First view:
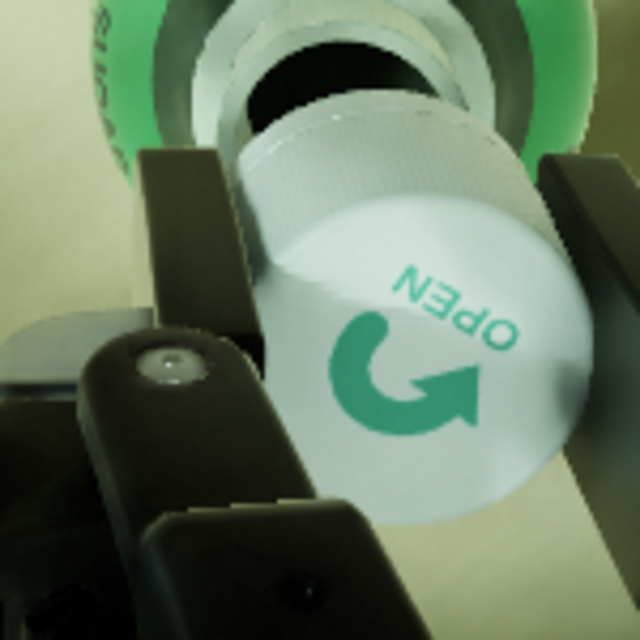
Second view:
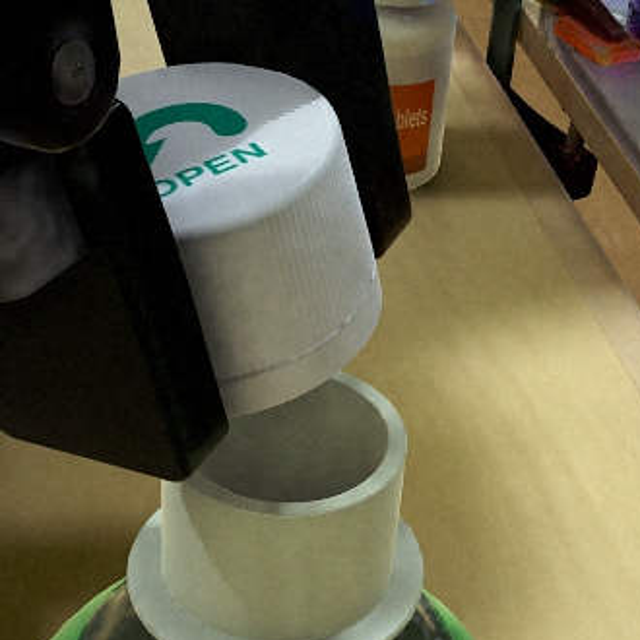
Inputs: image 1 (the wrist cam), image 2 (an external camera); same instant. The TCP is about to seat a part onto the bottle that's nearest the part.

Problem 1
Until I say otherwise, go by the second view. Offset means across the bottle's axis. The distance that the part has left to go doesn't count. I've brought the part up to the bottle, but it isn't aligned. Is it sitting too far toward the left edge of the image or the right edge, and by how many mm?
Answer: The left edge, 6.3 mm

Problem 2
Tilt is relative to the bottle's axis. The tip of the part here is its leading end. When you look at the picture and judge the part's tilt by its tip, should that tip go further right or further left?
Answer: The tip should go further left.

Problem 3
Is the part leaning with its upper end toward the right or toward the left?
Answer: Its upper end is leaning toward the left.

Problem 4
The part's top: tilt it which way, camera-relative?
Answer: Away from the camera.

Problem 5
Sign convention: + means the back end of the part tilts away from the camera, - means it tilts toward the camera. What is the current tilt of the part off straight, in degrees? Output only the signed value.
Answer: -2

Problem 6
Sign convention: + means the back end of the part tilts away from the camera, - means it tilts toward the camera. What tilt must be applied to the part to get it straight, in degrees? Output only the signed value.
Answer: +2
